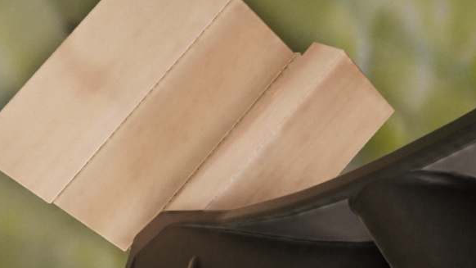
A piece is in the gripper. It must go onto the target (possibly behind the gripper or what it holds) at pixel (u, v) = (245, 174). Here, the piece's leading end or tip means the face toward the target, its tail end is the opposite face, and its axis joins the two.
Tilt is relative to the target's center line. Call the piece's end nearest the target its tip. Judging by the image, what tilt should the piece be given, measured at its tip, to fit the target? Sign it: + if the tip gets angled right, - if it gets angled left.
4.9°
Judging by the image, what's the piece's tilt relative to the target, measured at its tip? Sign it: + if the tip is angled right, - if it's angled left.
-4.9°
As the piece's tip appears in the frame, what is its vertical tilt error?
Tip tilted up
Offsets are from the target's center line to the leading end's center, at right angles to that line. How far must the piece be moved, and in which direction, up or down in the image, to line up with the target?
3.0 mm down
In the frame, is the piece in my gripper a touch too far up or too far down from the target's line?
up
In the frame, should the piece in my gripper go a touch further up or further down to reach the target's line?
down
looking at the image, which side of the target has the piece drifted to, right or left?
right
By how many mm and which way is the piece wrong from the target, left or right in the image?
0.7 mm right
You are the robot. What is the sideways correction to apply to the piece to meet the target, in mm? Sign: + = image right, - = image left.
-0.7 mm
